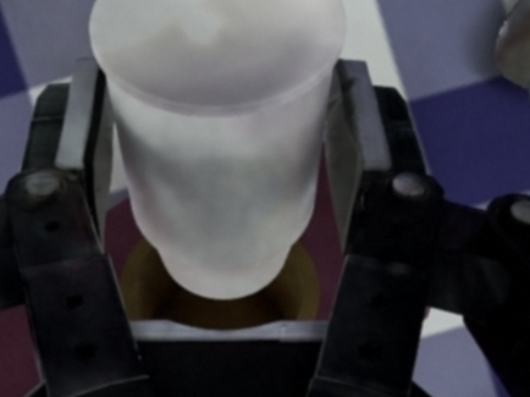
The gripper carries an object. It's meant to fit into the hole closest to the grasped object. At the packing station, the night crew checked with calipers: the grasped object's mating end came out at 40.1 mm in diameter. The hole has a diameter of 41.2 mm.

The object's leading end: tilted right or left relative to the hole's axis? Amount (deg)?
Right, 2°
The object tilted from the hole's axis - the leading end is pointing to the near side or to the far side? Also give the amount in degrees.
Near side, 1°
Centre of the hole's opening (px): (219,286)
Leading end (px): (224,252)
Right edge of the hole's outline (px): (303,289)
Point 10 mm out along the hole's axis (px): (220,263)
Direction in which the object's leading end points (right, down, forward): [0.01, 0.66, 0.75]
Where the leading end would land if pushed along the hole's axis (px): (223,288)
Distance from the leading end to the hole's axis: 1 mm
